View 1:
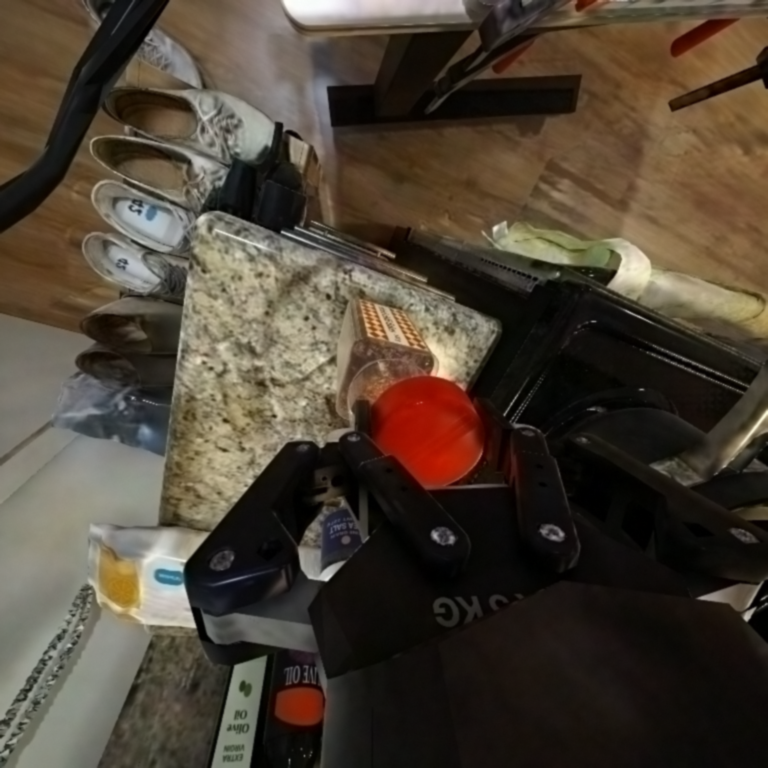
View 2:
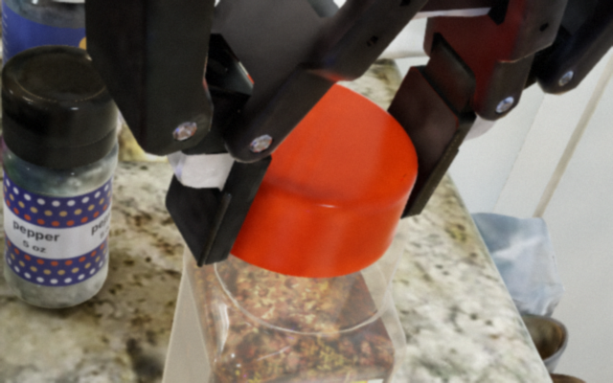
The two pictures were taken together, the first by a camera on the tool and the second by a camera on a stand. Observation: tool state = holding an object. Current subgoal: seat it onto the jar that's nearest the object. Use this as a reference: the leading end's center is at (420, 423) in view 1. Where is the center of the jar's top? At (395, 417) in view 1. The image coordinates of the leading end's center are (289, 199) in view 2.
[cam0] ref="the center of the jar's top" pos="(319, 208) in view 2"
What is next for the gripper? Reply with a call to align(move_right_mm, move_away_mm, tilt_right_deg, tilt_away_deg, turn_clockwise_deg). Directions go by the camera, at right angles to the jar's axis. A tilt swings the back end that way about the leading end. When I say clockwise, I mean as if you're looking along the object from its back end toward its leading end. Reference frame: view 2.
align(8.2, 9.0, -3, -2, 0)

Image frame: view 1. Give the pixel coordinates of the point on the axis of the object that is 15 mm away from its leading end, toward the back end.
(425, 440)

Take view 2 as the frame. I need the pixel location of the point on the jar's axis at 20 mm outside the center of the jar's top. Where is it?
(335, 151)

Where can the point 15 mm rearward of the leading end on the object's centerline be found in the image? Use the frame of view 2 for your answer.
(304, 153)

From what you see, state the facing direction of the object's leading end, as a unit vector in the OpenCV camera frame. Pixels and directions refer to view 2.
[-0.25, 0.75, 0.61]

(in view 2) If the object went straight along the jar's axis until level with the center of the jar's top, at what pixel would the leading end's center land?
(283, 222)

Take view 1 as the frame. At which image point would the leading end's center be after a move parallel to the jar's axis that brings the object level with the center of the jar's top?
(417, 414)

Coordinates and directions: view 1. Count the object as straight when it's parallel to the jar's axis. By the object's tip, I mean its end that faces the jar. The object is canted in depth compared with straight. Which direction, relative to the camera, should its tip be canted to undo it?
Toward the camera

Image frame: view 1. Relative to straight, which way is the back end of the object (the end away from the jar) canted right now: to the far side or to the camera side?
Camera side

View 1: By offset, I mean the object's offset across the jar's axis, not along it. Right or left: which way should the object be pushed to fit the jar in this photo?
It should be pushed to the left.

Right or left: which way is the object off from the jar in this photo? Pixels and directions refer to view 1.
It's off to the right.
